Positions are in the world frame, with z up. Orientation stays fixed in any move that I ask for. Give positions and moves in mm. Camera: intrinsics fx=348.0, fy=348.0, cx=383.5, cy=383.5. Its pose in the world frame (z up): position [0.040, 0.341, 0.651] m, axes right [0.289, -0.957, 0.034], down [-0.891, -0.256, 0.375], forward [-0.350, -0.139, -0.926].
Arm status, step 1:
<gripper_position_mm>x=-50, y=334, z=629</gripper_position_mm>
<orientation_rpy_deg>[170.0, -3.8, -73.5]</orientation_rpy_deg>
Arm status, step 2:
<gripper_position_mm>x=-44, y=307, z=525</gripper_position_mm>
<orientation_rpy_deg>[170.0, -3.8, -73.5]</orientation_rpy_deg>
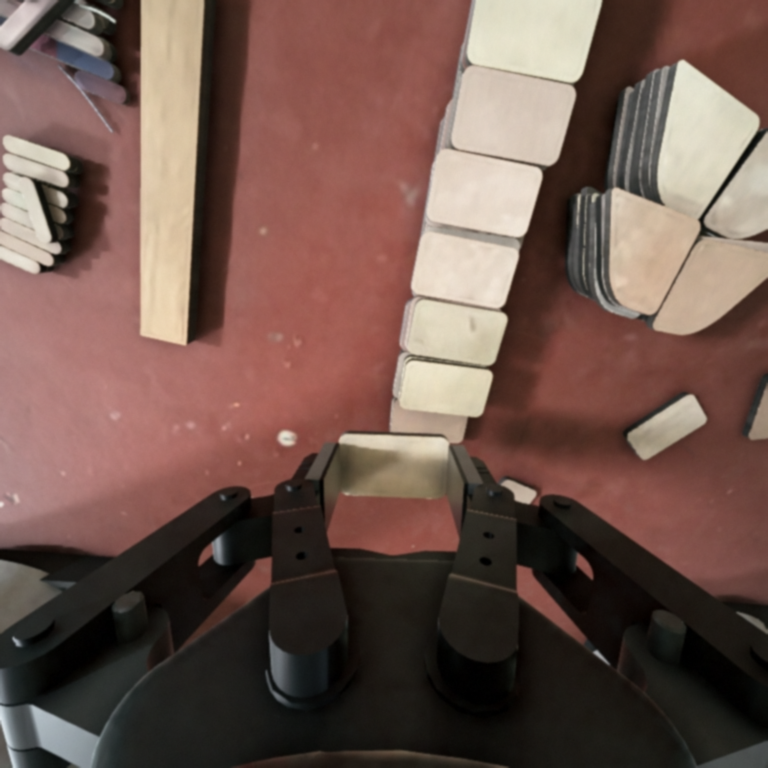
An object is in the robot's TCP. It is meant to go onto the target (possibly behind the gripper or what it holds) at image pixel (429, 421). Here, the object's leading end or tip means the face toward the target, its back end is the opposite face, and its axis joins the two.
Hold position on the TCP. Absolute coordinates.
x=-44, y=307, z=525
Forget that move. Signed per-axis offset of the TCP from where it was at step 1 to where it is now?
x=6, y=-27, z=-104
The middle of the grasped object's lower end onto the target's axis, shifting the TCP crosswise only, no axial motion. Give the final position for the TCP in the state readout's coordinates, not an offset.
x=-49, y=277, z=525
